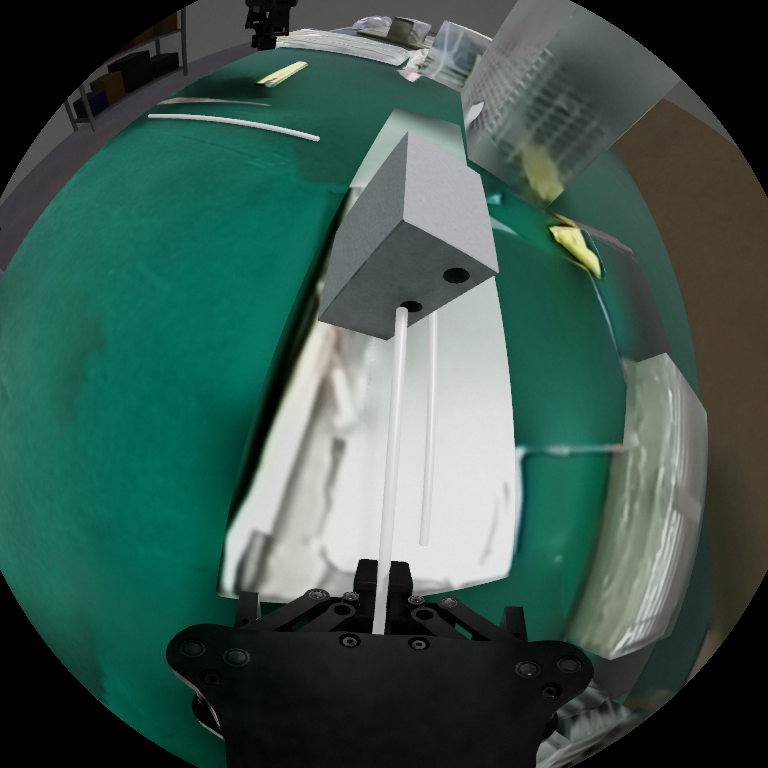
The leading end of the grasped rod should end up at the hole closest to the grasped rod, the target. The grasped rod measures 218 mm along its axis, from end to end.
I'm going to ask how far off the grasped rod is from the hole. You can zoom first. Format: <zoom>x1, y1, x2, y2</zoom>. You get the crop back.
<zoom>330, 280, 430, 380</zoom>
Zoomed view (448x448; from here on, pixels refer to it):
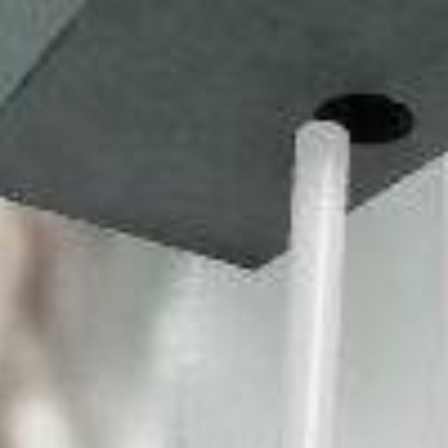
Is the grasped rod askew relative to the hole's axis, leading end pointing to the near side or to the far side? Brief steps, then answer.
If it were straight, the grasped rod would be seen about 60° from end-on
It's seen about 63° from end-on
Its back end leans 63 - 60 = 3° to the far side, so its leading end points to the near side
Final answer: Near side
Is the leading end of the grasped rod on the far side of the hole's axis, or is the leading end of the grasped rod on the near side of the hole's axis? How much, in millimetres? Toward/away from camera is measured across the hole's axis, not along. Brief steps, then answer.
Leading end at [323, 128], hole at [364, 119]
Gap along the axis ≈ 2.9 mm
Pushed straight in, it lands at [324, 101]
Its miss has a component of 16.3 px to the near side
Scale that way ≈ 5.63 px/mm
Offset = 16.3 / 5.63 = 2.9 mm
Final answer: Near side, 2.9 mm
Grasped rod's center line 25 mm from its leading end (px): [307, 401]
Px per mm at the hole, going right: 11.0
